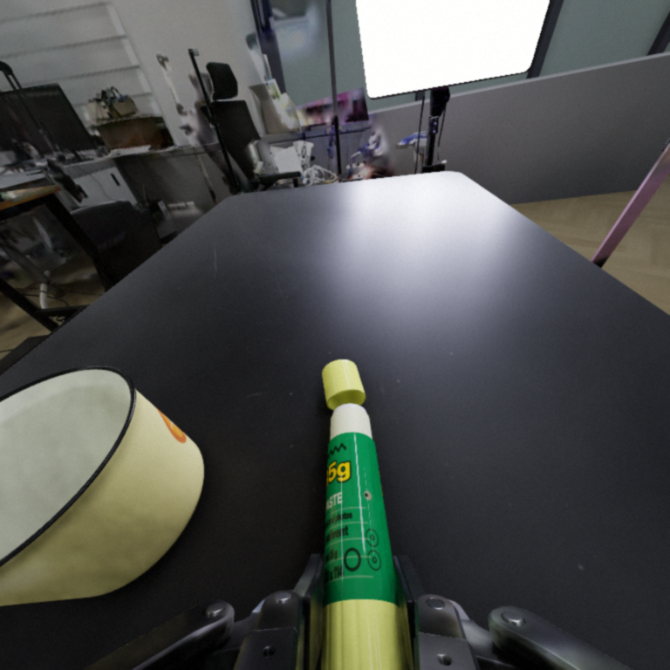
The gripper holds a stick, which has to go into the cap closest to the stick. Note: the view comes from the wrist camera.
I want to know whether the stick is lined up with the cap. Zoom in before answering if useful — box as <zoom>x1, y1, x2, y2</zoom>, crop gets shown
<zoom>220, 360, 480, 620</zoom>
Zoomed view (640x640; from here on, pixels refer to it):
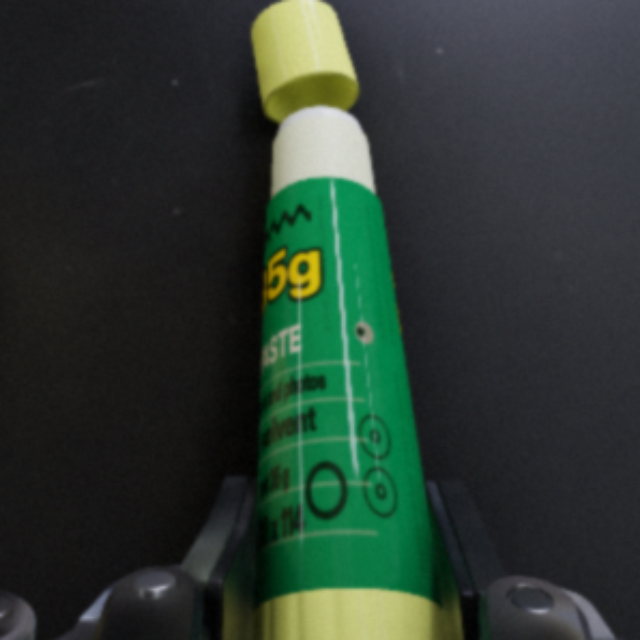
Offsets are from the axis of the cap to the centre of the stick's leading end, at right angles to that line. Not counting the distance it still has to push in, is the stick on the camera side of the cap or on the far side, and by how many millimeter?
On the camera side, 2.0 mm.
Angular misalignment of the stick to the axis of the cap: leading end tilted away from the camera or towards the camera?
Away
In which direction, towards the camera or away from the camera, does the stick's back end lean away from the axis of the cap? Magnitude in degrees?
Towards, 14°
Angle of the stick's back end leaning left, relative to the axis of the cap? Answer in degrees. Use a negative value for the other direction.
8
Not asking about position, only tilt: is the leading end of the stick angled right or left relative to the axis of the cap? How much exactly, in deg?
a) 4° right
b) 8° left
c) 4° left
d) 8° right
d
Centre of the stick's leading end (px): (319, 135)
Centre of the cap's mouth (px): (311, 100)
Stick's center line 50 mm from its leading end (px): (330, 317)
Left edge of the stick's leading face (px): (277, 140)
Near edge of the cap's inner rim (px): (306, 76)
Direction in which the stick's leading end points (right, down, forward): [0.00, -0.52, 0.86]
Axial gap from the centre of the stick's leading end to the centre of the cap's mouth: 12.7 mm
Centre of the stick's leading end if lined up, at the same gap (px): (320, 138)
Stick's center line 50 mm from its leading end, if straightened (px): (366, 332)
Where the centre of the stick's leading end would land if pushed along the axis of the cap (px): (310, 97)
